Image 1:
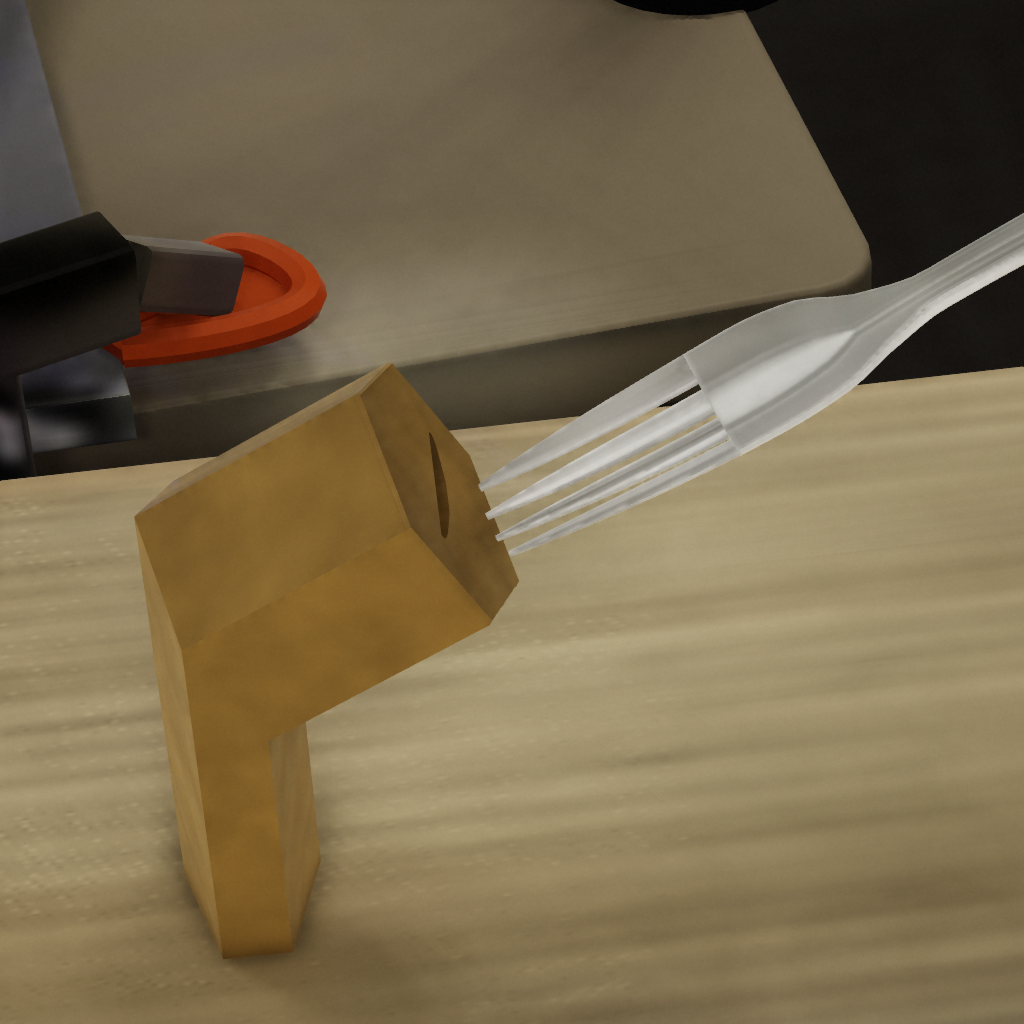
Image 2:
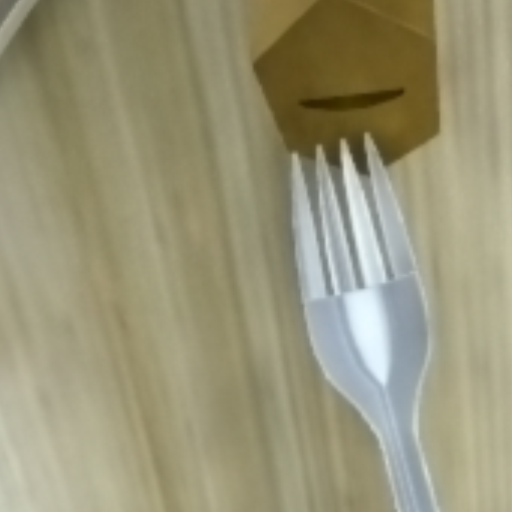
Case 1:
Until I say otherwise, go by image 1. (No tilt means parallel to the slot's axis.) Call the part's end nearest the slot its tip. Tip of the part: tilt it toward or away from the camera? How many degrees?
Away, 13°
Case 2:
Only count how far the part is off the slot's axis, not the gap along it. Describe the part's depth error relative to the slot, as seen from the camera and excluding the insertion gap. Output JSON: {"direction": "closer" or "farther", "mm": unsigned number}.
{"direction": "closer", "mm": 2}
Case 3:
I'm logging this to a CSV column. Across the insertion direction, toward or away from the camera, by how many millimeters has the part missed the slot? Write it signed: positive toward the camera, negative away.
2
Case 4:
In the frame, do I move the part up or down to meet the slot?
up
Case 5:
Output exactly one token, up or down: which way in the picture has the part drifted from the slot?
down
